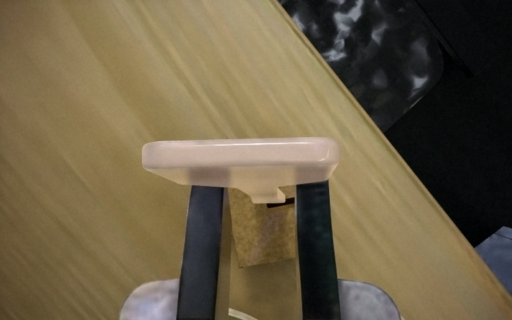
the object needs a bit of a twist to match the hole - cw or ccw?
ccw
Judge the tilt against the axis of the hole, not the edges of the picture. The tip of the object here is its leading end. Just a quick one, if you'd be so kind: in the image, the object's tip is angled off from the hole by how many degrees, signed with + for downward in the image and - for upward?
+6°
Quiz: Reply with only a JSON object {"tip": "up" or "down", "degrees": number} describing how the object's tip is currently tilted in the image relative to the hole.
{"tip": "down", "degrees": 6}
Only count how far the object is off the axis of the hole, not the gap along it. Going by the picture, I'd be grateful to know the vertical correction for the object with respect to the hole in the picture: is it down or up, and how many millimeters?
Down, 2.3 mm
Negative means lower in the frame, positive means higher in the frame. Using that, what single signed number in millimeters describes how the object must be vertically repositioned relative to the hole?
-2.3 mm
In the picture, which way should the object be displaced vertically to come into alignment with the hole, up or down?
Down
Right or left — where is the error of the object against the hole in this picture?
Left
